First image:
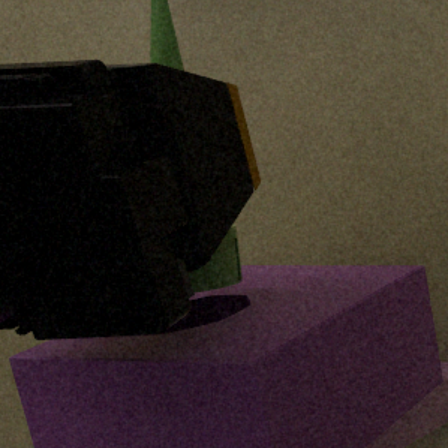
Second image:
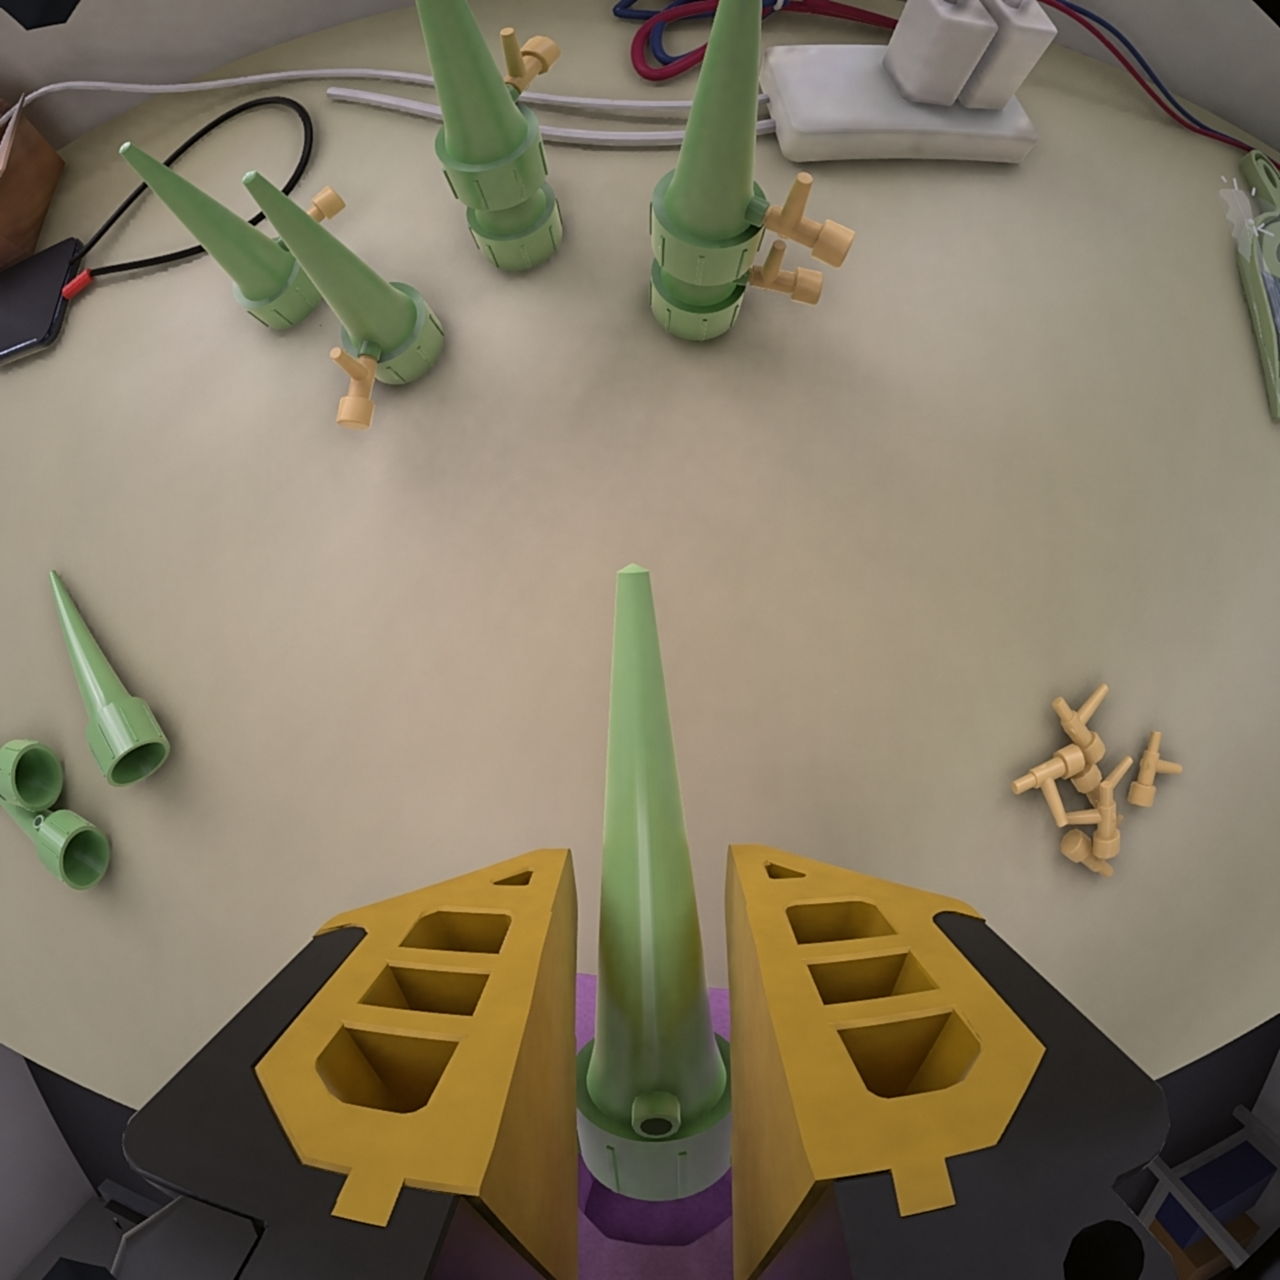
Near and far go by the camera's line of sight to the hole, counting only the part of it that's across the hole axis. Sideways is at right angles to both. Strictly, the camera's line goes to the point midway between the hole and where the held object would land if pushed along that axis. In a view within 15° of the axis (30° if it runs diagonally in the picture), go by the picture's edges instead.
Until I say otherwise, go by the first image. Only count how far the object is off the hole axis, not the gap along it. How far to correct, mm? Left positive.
1.9 mm

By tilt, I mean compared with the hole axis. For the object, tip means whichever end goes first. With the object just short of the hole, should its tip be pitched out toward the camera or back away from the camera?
Back away from the camera

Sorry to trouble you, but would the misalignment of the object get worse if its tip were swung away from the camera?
No

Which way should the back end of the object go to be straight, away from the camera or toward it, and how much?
Toward the camera, 6.5 degrees.

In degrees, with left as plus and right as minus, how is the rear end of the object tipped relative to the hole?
-5.2°

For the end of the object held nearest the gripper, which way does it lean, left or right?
right

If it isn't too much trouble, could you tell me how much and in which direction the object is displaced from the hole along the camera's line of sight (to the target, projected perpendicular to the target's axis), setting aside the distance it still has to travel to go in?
1.9 mm away from the camera

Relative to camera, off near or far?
Far
